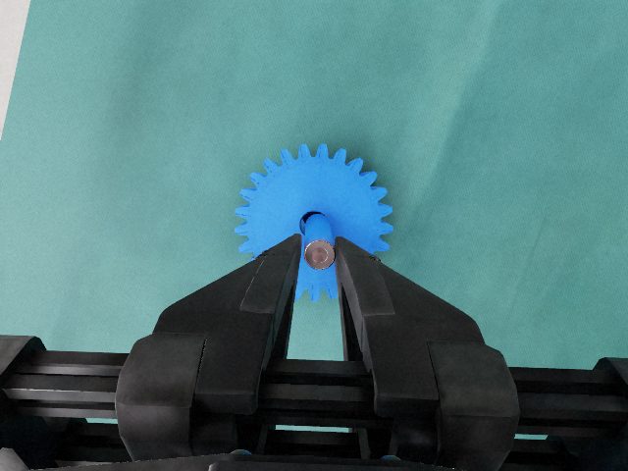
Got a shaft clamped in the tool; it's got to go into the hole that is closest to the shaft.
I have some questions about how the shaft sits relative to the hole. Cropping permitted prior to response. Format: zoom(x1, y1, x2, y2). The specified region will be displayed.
zoom(250, 180, 350, 280)
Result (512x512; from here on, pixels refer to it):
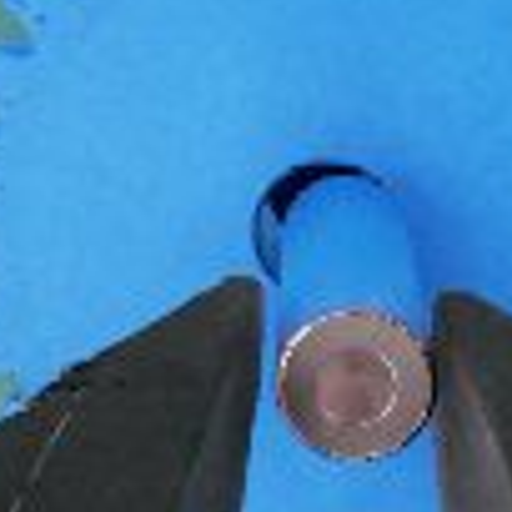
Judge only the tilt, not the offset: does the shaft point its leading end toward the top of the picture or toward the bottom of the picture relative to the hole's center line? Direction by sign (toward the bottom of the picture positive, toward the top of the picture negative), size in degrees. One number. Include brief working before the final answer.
Leading end at (344, 235)
50 mm back along its center line: (356, 386)
If it were straight, that would be at (358, 318)
The difference has a component of 68.3 px toward the bottom of the picture
At about 13.58 px/mm, that's 68.3 / 13.58 = 5.0 mm
Its rear end leans asin(5.0 / 50) = 6° that way, so its leading end points toward the top of the picture
So: -6
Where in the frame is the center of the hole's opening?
(326, 232)
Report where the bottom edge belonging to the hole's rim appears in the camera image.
(326, 300)
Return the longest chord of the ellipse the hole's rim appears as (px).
137 px
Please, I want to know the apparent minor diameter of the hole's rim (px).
135 px
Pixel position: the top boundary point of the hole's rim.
(326, 163)
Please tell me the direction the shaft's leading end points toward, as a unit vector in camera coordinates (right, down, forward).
[-0.01, -0.24, 0.97]
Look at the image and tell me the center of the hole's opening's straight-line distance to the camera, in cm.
19.6 cm
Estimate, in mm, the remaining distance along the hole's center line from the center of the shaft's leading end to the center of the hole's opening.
Hard to tell when looking along the axis: probably 0 to 15 mm. A side view would settle it.
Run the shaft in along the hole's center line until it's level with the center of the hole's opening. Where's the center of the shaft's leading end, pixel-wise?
(343, 231)
